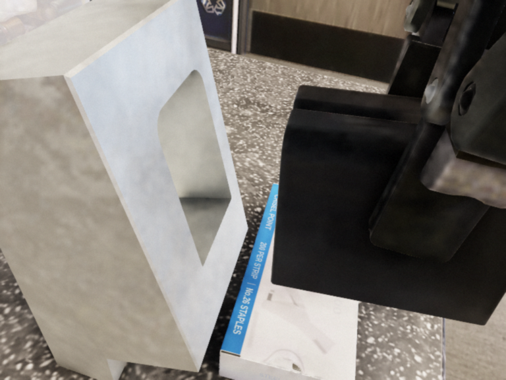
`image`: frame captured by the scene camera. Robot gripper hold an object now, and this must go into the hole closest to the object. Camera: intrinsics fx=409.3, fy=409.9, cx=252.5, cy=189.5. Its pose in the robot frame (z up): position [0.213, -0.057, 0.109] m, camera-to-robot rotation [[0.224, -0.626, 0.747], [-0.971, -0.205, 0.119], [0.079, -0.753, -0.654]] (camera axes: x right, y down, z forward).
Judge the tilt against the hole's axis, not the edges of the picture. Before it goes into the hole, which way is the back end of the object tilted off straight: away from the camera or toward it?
The back end is tilted 6° away from the camera.

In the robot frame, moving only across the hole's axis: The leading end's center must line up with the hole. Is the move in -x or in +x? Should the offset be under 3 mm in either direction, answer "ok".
ok

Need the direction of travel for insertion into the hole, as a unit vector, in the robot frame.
[0.00, 0.97, -0.25]

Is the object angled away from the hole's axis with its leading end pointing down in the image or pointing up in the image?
Up

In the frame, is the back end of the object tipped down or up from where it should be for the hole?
down

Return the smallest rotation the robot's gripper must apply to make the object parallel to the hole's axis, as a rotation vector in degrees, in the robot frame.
[-11, 0, 0]

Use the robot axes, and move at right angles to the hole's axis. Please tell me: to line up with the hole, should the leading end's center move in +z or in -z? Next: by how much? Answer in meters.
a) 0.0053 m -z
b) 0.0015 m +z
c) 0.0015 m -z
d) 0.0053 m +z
d

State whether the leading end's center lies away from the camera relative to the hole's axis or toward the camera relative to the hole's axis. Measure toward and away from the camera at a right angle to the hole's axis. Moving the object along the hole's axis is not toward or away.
Away

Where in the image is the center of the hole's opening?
(200, 167)

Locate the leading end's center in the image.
(283, 183)

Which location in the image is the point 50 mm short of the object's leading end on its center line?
(438, 206)

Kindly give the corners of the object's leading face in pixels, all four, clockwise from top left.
(299, 77), (286, 212), (268, 283), (279, 134)

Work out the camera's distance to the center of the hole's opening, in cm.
14.6 cm

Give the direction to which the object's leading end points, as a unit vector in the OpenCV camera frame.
[-0.98, -0.15, 0.16]

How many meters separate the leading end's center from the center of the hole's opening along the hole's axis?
0.0294 m

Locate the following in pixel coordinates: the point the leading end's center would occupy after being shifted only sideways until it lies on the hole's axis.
(282, 166)

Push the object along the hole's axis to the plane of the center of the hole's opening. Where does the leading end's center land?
(203, 182)

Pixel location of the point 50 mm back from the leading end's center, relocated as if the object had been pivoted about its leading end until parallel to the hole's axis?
(445, 184)
